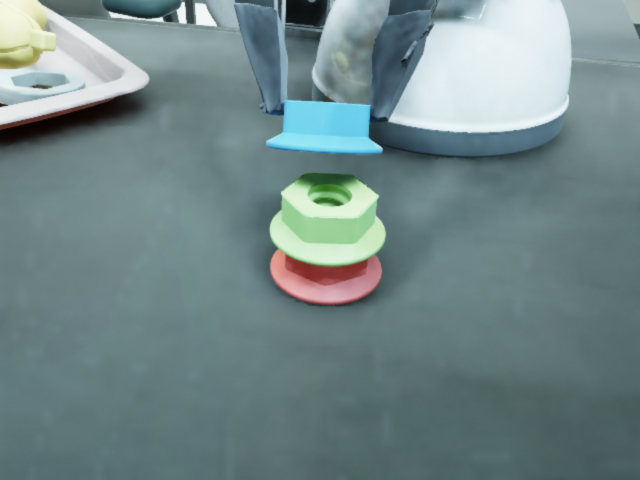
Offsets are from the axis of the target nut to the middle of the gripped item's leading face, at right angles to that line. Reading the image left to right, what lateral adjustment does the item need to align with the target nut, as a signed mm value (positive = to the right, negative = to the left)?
+2.4 mm
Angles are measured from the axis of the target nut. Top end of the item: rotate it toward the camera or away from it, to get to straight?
Toward
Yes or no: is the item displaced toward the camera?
No
